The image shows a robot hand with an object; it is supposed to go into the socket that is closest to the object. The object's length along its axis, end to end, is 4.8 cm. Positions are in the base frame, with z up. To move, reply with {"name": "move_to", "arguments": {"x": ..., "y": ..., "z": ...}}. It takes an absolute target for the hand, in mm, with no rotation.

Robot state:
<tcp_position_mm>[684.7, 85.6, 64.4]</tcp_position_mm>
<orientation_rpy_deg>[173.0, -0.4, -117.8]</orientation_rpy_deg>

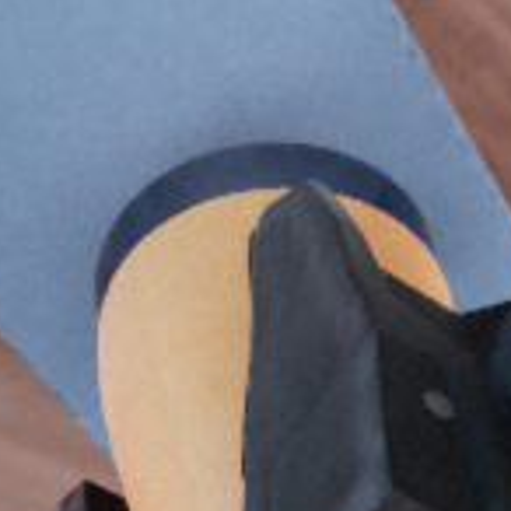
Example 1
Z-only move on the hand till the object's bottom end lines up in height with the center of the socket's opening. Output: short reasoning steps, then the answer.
Now at [684.7, 85.6, 64.4]
Move by [0.0, 0.0, -12.7]
x: 684.7 + 0.0 = 684.7
y: 85.6 + 0.0 = 85.6
z: 64.4 - 12.7 = 51.7
Answer: {"name": "move_to", "arguments": {"x": 684.7, "y": 85.6, "z": 51.7}}
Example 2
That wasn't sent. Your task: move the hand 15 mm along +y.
{"name": "move_to", "arguments": {"x": 684.7, "y": 100.6, "z": 64.4}}
